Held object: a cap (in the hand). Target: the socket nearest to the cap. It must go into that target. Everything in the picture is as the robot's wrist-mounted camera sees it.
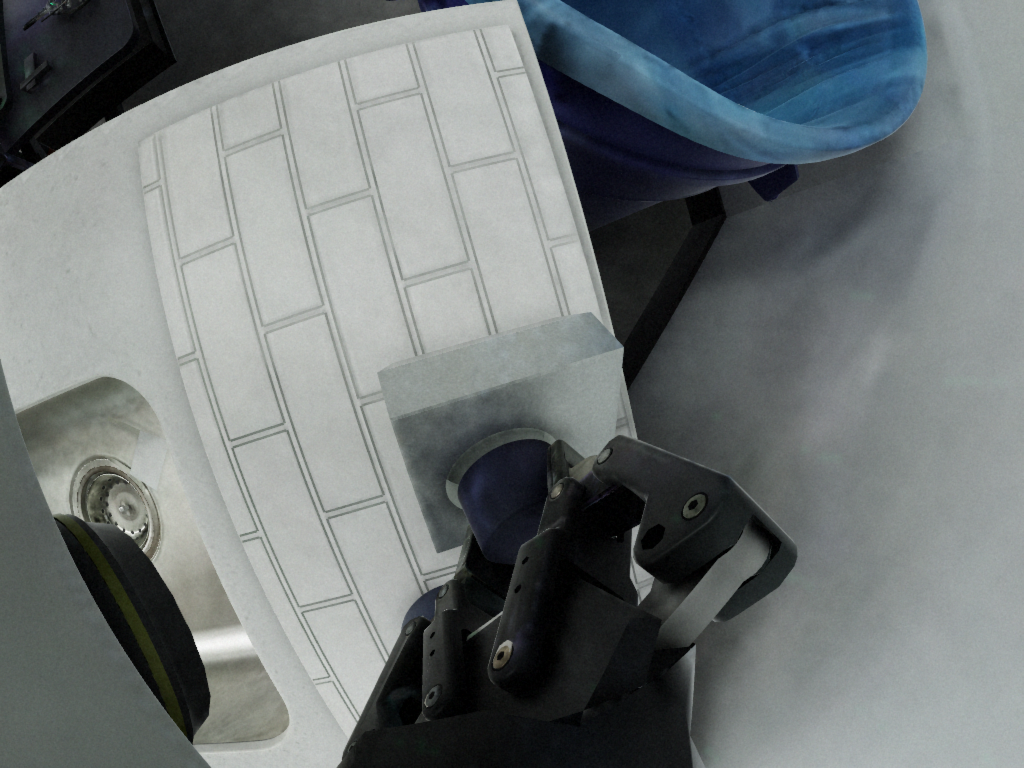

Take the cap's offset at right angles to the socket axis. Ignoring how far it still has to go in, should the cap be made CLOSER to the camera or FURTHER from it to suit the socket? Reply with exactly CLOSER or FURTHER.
CLOSER
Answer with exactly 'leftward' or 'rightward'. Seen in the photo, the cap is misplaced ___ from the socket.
rightward
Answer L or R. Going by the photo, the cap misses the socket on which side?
R
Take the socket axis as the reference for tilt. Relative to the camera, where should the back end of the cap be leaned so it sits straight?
Toward the camera
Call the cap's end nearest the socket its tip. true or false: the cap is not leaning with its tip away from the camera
true
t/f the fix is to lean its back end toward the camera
true
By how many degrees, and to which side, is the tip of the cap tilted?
2° to the left
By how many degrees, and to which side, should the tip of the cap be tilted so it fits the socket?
2° to the right
